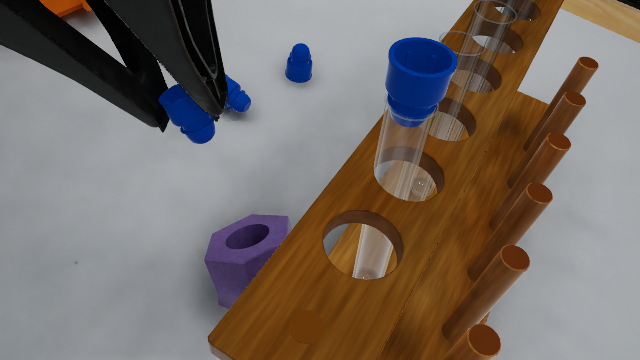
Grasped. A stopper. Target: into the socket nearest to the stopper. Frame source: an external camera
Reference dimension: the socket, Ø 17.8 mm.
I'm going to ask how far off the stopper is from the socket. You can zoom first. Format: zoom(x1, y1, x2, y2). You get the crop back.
zoom(120, 100, 360, 340)
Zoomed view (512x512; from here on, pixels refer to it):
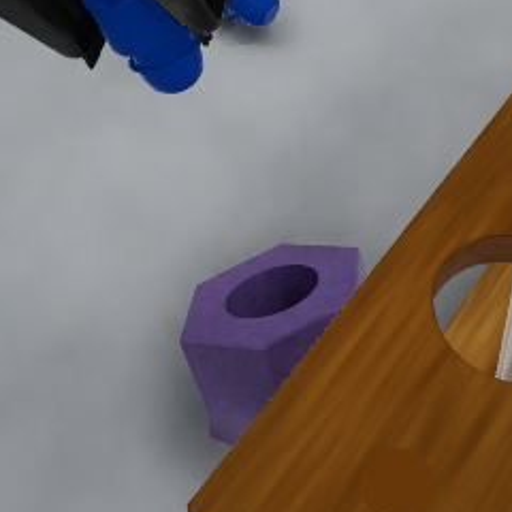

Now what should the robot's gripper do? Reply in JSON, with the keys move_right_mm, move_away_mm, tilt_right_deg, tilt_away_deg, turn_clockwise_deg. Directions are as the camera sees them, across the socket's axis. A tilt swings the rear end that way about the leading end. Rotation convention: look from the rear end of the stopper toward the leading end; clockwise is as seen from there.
{"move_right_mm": 2.8, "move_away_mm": -4.5, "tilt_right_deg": 6, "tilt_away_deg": 11, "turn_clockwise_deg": 0}

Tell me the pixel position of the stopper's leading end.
[180, 82]

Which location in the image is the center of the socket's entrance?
[271, 290]

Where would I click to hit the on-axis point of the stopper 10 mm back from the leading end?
[156, 33]

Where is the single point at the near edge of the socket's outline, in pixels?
[280, 312]

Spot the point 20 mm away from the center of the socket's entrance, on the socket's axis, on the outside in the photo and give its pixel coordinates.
[238, 195]

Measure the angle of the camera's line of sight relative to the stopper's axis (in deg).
64.4

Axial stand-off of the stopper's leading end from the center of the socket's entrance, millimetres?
41.3 mm

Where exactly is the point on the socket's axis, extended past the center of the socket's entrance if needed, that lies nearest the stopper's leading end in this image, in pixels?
[199, 84]

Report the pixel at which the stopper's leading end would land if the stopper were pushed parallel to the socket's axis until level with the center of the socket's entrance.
[254, 285]

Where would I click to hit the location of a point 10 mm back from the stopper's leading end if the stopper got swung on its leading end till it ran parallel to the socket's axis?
[161, 28]

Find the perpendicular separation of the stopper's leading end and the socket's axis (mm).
5.3
